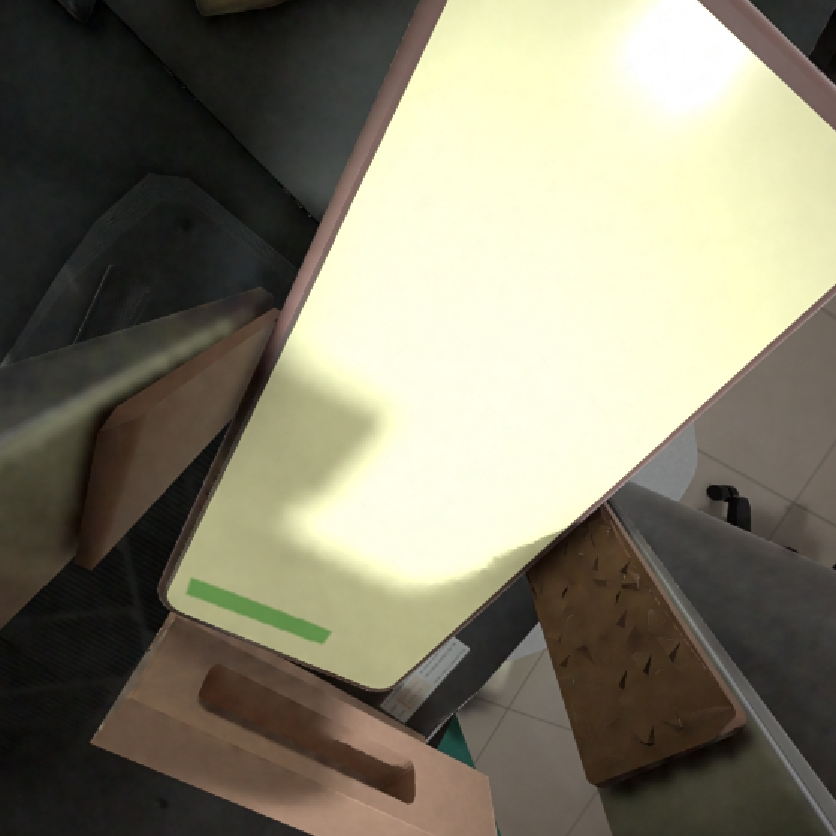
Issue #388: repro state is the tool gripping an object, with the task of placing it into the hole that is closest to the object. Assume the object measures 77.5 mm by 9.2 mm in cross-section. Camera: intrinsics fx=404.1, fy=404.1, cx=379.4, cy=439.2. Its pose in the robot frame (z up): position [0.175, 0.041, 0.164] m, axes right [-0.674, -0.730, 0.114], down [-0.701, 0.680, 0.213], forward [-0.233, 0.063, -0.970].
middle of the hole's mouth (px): (317, 736)
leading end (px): (276, 643)
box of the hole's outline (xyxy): [193, 660, 415, 807]
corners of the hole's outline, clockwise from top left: (213, 660), (414, 761), (415, 807), (193, 704)
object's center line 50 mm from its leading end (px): (354, 540)
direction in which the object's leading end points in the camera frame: [-0.50, 0.74, 0.45]
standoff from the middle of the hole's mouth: 17 mm
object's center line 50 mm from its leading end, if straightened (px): (376, 546)
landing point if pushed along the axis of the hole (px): (249, 670)
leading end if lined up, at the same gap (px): (349, 712)
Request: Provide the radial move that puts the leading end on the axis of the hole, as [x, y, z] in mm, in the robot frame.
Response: [-28.9, -2.5, 8.2]
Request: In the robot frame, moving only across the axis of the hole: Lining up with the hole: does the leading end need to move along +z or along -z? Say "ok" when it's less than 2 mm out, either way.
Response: +z
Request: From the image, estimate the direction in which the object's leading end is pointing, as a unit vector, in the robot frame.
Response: [-0.28, 0.90, -0.33]
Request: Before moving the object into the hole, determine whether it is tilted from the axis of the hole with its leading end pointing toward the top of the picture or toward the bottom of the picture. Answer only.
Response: down
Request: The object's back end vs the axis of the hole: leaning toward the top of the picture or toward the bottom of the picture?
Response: up
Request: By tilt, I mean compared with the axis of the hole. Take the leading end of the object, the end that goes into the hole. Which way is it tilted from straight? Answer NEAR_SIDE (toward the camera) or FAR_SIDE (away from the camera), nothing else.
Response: FAR_SIDE
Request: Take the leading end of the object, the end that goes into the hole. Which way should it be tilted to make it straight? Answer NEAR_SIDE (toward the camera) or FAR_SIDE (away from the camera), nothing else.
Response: NEAR_SIDE
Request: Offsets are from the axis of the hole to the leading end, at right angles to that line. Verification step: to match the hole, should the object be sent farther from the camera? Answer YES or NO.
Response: YES
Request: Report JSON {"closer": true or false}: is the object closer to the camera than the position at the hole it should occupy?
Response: {"closer": true}
